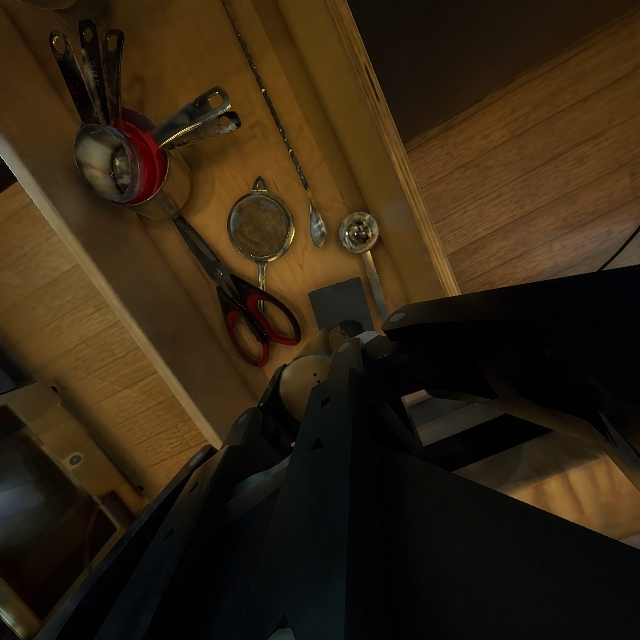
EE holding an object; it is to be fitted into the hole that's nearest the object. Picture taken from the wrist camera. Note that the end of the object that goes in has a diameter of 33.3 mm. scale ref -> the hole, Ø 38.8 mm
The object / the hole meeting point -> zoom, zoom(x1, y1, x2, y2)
zoom(250, 290, 420, 460)
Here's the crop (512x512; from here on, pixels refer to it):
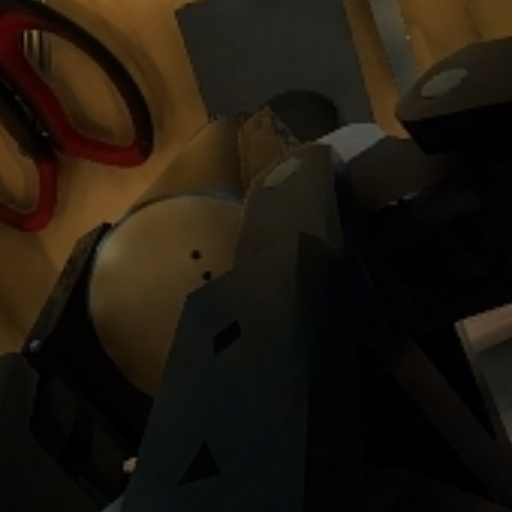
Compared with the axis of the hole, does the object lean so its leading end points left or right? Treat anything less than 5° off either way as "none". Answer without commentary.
none
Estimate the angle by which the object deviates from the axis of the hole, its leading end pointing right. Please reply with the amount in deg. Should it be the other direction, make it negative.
4
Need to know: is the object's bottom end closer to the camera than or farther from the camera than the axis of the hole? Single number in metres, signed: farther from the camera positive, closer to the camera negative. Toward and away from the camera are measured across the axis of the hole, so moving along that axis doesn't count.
-0.0156
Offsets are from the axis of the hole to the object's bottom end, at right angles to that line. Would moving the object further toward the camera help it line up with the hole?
No
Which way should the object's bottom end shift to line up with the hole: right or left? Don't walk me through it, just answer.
right
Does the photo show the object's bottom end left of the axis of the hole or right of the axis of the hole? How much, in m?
left, 0.0198 m
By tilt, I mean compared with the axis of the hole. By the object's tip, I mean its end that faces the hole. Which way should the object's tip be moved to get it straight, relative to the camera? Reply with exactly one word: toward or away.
toward
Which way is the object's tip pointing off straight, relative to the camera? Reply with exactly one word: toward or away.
away
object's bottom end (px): [242, 172]
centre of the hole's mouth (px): [299, 139]
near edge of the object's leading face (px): [226, 113]
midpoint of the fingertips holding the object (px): [206, 212]
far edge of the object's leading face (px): [259, 231]
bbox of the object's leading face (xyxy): [182, 112, 305, 232]
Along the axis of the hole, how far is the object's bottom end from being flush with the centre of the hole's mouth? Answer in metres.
Unclear at this size: roughly 0.0550 to 0.0800 m. A closer look would help.
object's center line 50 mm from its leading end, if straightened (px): [251, 259]
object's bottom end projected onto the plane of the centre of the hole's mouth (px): [237, 115]
